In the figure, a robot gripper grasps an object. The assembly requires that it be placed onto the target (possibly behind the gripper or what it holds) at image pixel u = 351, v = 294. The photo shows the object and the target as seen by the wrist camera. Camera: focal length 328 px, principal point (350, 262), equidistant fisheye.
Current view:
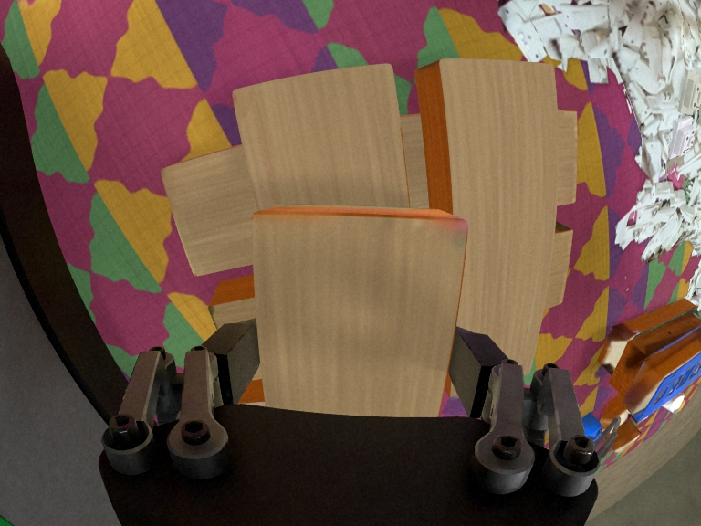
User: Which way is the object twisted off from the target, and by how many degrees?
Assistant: Clockwise, 11°

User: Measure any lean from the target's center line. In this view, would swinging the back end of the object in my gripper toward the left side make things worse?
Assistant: Yes

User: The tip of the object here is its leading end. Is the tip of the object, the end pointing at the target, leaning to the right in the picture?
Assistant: Yes

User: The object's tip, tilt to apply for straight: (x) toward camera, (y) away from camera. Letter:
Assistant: x
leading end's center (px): (356, 317)
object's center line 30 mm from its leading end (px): (355, 345)
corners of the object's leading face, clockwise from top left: (278, 203), (443, 209), (419, 404), (286, 399)
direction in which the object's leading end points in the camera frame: [0.04, -0.24, 0.97]
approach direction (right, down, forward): [-0.14, -0.41, 0.90]
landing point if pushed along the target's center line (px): (350, 293)
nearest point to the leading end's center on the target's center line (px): (357, 318)
